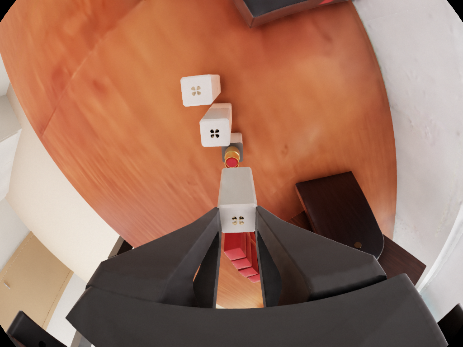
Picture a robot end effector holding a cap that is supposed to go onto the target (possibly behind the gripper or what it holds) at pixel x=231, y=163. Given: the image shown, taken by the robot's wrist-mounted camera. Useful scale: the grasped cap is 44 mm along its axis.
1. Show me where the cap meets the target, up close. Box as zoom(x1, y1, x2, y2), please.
zoom(190, 120, 310, 240)
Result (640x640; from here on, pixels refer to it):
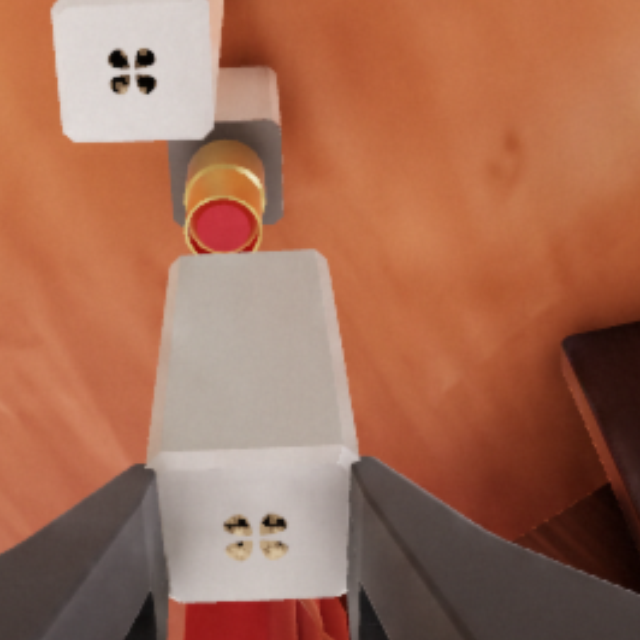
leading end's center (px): (251,321)
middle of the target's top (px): (223,231)
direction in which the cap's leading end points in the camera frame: [0.01, -0.48, 0.88]
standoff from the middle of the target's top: 32 mm
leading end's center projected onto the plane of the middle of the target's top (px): (250,219)
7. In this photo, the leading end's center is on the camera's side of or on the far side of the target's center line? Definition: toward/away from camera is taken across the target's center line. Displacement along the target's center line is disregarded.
camera's side
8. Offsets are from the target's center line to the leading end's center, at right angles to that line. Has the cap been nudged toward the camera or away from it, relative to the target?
Toward it
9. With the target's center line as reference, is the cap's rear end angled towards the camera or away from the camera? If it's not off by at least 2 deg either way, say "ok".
ok
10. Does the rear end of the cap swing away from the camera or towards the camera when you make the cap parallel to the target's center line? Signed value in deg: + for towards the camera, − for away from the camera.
-1
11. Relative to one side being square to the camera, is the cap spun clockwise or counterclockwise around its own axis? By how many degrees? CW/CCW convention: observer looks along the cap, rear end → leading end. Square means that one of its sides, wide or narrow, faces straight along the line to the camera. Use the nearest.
counterclockwise, 1 deg
